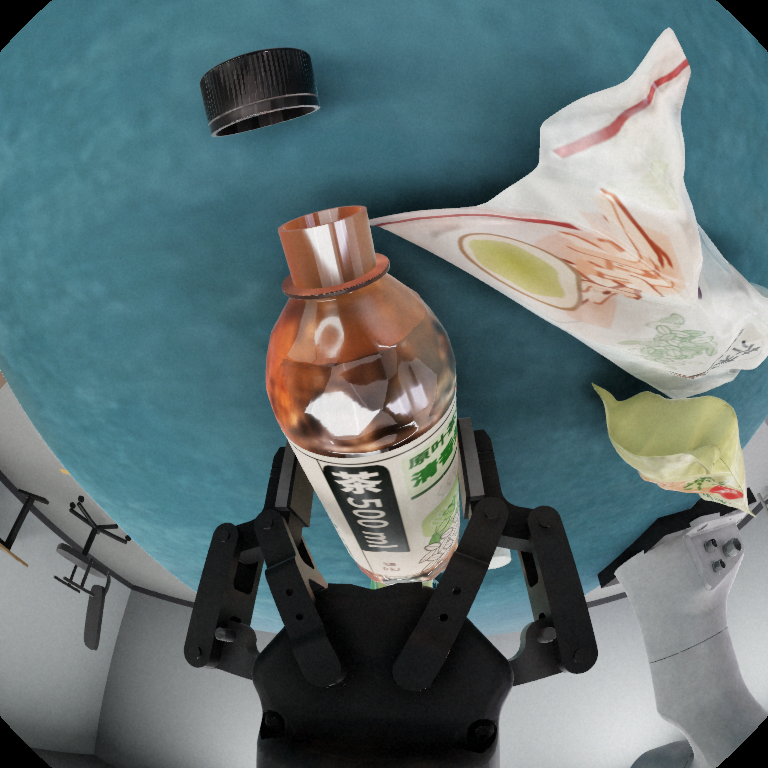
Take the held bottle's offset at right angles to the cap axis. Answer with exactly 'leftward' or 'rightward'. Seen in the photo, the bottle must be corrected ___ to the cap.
leftward
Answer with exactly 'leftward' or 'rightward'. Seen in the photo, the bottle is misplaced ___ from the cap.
rightward
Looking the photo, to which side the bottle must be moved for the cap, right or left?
Left
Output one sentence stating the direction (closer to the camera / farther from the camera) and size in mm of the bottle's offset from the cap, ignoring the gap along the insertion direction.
The bottle is 4.3 mm closer to the camera.
